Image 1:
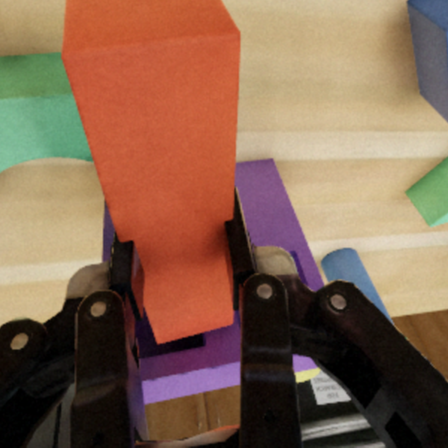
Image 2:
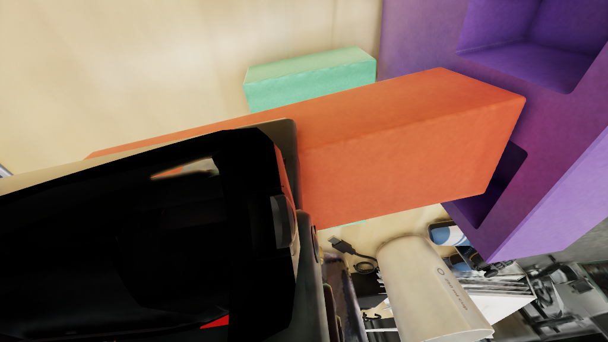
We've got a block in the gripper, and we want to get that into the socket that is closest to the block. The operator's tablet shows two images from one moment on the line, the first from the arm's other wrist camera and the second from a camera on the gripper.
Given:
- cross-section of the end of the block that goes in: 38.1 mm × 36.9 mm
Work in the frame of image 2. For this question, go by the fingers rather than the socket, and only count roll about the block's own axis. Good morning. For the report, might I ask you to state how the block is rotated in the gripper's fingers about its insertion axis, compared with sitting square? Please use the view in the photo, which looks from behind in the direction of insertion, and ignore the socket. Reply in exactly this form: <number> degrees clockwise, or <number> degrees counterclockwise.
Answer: 7.5 degrees counterclockwise

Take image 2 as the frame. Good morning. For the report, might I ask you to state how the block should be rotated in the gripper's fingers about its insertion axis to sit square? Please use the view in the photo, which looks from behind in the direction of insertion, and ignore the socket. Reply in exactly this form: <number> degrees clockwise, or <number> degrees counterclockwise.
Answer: 7.5 degrees clockwise

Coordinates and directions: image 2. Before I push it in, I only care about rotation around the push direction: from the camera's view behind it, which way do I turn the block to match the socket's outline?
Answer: Clockwise

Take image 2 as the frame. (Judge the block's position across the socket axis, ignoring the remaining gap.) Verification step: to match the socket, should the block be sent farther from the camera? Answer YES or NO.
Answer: YES

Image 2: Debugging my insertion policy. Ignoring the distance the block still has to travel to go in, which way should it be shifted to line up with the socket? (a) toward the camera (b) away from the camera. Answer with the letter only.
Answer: b

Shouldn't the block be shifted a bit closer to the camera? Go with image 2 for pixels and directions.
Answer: No

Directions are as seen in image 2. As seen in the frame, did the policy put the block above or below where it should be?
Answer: Above

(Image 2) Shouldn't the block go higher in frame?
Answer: No

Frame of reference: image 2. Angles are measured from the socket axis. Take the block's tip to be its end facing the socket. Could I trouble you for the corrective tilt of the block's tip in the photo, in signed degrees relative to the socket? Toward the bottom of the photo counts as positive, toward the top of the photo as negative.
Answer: +2.3°

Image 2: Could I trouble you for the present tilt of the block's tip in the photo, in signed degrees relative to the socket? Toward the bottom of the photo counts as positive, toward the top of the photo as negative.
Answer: -2.3°

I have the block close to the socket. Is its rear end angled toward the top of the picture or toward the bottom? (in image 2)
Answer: Bottom
